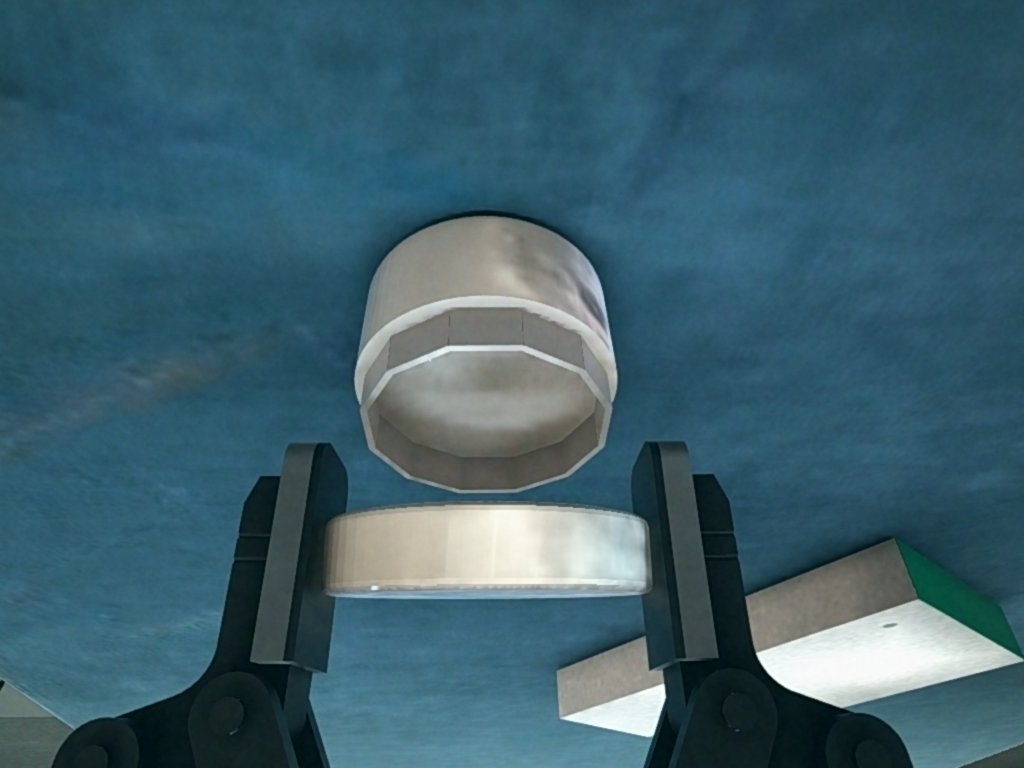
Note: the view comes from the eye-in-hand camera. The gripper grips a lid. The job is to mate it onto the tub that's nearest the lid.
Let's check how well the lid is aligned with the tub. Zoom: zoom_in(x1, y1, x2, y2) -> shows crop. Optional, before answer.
zoom_in(230, 260, 730, 760)
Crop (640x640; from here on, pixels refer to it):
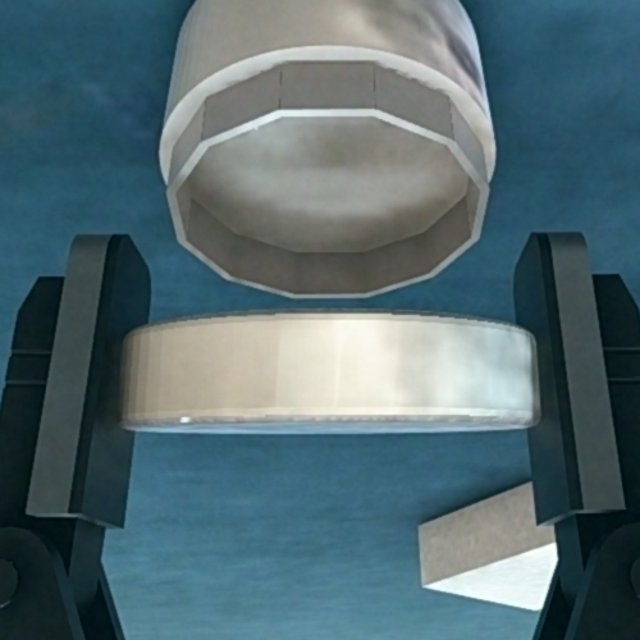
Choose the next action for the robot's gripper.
Tilt the lid's back end 21 deg nearer to the camera, pivoting on its leading end. Shift the lid 0.8 mm further from the camera. Then push it straight on.
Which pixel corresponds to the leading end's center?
(330, 338)
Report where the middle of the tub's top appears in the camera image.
(329, 216)
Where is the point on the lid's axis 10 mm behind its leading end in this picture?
(330, 410)
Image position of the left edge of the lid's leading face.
(127, 338)
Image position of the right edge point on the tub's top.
(489, 215)
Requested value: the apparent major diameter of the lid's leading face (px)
411 px
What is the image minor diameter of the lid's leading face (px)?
53 px
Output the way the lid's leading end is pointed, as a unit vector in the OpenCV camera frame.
[-0.01, -0.95, 0.32]
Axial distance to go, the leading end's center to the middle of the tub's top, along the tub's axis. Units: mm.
22.5 mm
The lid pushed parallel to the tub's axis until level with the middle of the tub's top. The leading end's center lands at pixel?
(330, 213)
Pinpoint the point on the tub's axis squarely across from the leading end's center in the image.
(329, 340)
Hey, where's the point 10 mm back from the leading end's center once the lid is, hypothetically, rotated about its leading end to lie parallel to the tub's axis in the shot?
(330, 403)
